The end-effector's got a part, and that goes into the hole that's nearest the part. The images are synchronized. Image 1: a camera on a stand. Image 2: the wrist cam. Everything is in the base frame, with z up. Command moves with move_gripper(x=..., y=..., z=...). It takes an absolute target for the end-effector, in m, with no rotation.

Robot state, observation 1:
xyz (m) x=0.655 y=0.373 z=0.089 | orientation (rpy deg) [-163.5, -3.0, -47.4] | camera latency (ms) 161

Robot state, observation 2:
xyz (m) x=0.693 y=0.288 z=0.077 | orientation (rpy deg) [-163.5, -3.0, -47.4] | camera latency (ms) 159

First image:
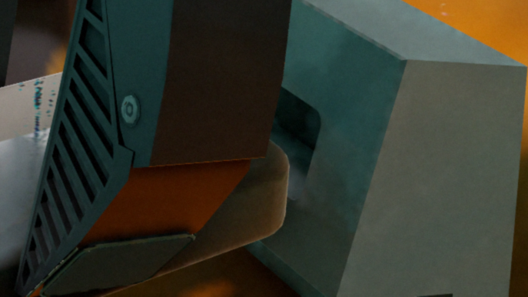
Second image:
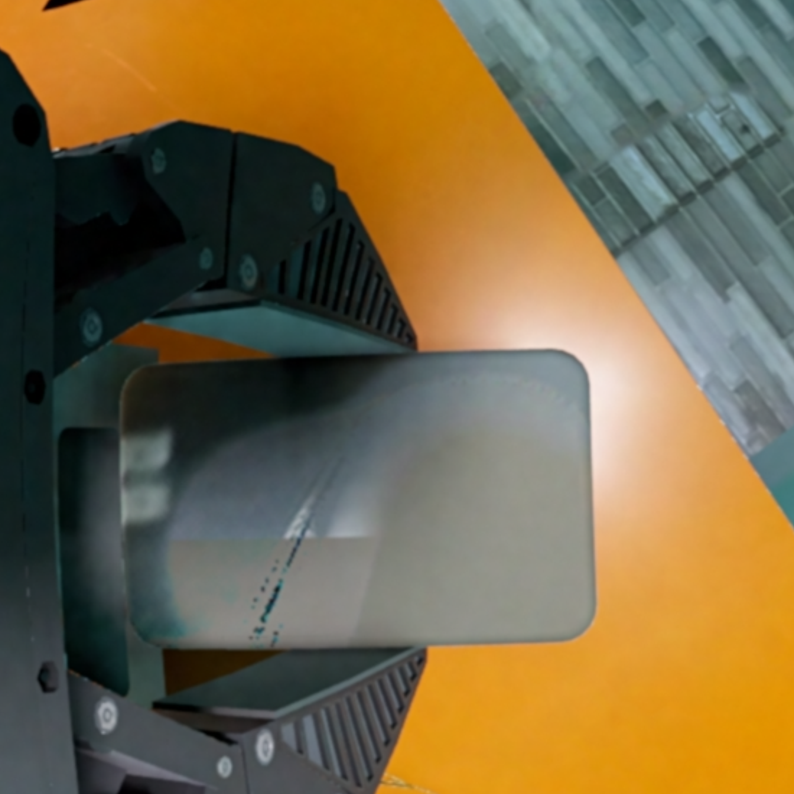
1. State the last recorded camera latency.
159 ms
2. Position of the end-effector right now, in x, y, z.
x=0.693 y=0.288 z=0.077
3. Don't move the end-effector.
move_gripper(x=0.693, y=0.288, z=0.077)
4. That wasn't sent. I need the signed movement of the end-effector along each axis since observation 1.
x=0.038 y=-0.085 z=-0.012
